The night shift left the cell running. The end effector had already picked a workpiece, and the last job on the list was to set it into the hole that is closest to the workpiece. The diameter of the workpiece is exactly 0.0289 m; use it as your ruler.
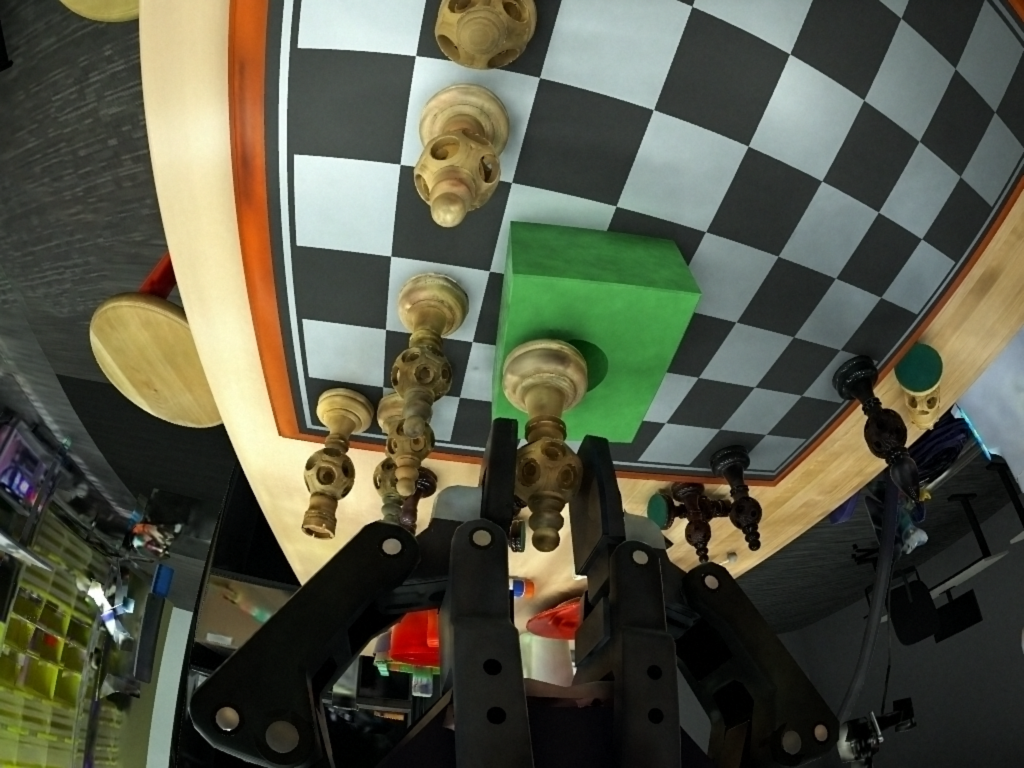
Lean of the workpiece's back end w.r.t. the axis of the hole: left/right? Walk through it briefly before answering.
Leading end at [545, 368]
50 mm back along its center line: [547, 493]
If it were straight, that would be at [556, 497]
The difference has a component of 8.1 px left
At about 3.6 px/mm, that's 8.1 / 3.6 = 2.2 mm
Its back end leans asin(2.2 / 50) = 3° that way, so its leading end points right
=> left
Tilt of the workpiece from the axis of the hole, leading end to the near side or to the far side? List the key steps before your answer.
Leading end at [545, 368]
50 mm back along its center line: [547, 493]
If it were straight, that would be at [556, 497]
The difference has a component of 4.1 px to the near side
At about 1.7 px/mm, that's 4.1 / 1.7 = 2.4 mm
Its back end leans asin(2.4 / 50) = 3° that way, so its leading end points to the far side
=> far side
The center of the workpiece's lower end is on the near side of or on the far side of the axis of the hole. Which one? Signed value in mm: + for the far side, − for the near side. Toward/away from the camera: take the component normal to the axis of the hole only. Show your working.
Leading end at [545, 368], hole at [566, 370]
Gap along the axis ≈ 8.8 mm
Pushed straight in, it lands at [543, 350]
Its miss has a component of 22.2 px to the near side
Scale that way ≈ 1.92 px/mm
Offset = 22.2 / 1.92 = 11.6 mm
=> -11.6
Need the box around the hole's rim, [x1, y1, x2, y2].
[524, 339, 608, 397]
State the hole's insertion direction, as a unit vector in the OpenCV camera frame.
[-0.02, -0.74, 0.67]
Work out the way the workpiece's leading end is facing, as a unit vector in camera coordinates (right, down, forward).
[0.03, -0.71, 0.70]
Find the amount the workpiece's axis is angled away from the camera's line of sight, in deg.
44°
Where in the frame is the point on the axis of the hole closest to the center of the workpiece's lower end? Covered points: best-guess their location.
[569, 387]
